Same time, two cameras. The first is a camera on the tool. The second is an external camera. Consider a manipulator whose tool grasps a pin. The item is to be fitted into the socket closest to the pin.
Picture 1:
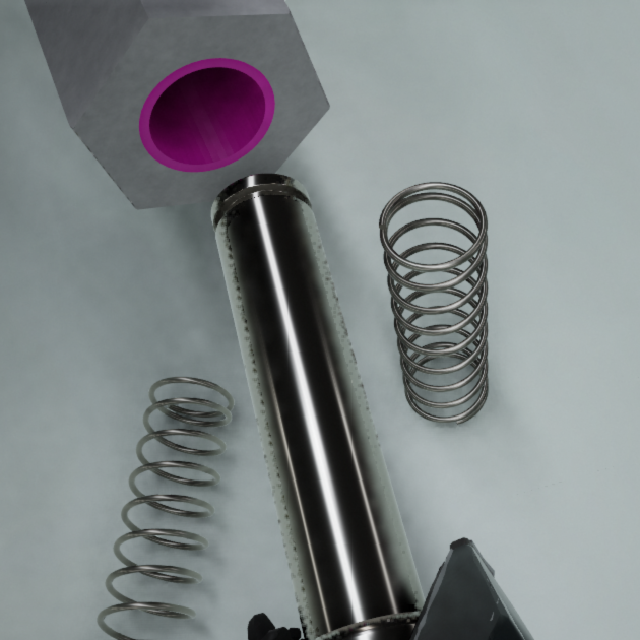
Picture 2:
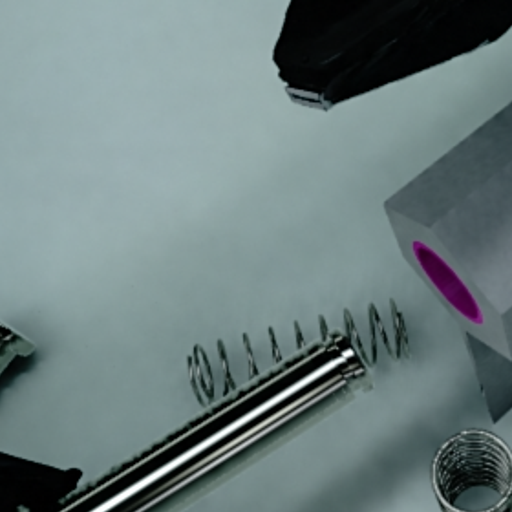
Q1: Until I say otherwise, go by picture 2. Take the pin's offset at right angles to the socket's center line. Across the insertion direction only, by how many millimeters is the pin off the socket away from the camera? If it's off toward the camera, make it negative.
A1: -3.5 mm

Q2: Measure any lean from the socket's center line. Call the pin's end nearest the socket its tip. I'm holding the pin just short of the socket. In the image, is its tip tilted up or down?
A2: Down

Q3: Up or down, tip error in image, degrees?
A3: Down 8°

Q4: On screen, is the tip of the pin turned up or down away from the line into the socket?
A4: down

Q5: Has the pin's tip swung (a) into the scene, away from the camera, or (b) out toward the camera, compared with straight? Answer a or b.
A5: b
